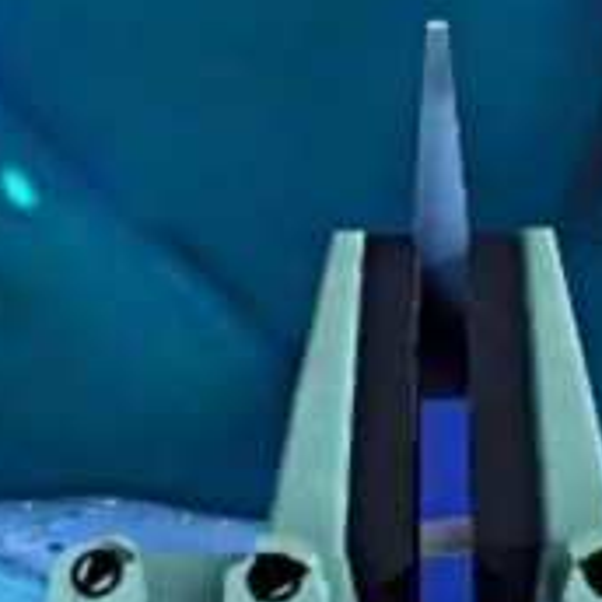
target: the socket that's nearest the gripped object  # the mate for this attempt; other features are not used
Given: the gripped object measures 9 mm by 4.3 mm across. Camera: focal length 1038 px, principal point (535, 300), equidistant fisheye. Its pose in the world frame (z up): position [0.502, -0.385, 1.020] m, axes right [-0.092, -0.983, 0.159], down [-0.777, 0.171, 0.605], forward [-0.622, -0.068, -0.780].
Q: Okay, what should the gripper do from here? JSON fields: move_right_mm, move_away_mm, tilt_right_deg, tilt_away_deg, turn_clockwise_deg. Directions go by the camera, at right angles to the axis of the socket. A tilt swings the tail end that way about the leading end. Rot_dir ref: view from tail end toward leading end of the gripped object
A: {"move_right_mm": -1.7, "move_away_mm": -1.7, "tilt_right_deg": -1, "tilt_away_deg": 0, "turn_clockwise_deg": -5}
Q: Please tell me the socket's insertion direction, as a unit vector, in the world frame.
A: [-0.99, 0.11, 0.00]
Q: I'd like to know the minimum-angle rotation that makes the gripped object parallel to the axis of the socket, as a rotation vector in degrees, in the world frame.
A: [0, 0, 1]
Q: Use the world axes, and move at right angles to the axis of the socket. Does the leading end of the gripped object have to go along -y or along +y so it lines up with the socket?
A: +y
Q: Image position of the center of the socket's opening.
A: (443, 537)
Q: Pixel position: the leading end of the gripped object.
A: (445, 392)
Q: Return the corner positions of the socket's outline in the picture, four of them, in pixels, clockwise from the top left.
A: (408, 525), (474, 519), (479, 550), (412, 556)
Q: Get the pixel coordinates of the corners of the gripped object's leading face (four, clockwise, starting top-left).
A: (419, 384), (471, 383), (471, 399), (419, 401)
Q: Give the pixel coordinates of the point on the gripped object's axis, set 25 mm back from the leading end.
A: (441, 263)
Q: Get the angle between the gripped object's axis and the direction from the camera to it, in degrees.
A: 47
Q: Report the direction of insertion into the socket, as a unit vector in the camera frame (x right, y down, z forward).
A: [-0.02, 0.79, 0.61]
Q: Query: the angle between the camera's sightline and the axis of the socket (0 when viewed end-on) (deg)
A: 39
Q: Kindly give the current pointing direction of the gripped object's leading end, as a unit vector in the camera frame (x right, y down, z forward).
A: [-0.03, 0.79, 0.61]
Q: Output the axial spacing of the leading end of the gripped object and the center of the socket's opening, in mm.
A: 34.0
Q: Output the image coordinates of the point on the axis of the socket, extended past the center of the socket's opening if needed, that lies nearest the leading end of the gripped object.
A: (434, 400)
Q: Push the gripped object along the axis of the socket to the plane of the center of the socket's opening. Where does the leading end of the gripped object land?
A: (453, 530)
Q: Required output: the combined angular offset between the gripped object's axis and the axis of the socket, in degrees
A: 1
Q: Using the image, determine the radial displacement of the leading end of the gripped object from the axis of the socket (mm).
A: 2.4
